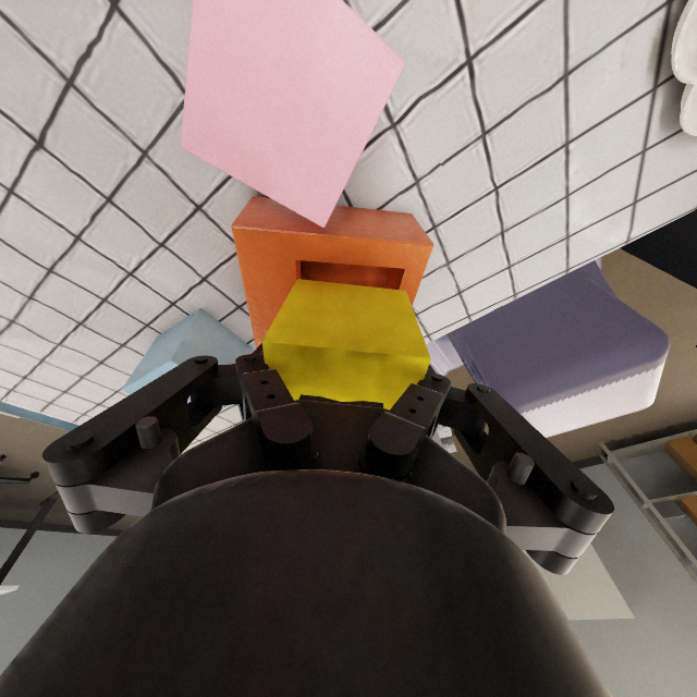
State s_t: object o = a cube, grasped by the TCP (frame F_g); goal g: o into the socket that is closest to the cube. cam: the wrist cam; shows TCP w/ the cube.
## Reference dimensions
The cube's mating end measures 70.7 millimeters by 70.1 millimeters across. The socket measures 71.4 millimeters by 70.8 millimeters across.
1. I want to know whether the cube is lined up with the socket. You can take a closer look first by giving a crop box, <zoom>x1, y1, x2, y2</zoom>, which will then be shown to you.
<zoom>230, 140, 520, 430</zoom>
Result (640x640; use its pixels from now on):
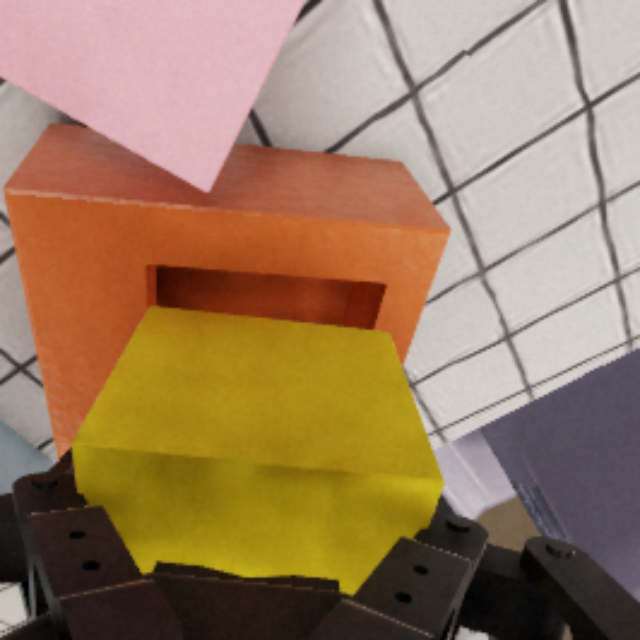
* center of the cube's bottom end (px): [258, 419]
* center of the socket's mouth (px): [256, 372]
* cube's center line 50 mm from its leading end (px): [249, 523]
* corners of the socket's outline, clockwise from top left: [145, 263], [387, 283], [337, 451], [151, 444]
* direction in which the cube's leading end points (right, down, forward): [0.04, -0.59, 0.81]
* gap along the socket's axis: 15 mm
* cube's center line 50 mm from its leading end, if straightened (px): [269, 543]
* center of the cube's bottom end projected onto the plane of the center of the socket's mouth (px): [256, 390]

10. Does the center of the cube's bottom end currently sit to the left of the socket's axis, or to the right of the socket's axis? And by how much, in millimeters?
left, 1 mm

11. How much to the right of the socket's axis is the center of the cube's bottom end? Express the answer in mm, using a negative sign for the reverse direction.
-1

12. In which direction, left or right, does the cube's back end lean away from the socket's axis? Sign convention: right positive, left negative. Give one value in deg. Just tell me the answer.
-5

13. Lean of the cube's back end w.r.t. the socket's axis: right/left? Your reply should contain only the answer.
left

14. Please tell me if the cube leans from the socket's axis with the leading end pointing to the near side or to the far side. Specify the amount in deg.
far side, 9 deg

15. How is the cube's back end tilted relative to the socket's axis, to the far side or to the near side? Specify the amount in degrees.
near side, 9 deg

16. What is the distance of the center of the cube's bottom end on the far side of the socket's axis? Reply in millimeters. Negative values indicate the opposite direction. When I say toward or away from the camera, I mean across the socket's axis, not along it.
8

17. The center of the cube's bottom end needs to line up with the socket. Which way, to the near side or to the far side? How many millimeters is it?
near side, 8 mm

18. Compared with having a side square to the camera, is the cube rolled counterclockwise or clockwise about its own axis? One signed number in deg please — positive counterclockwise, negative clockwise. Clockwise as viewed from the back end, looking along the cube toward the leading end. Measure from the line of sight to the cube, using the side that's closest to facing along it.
-1
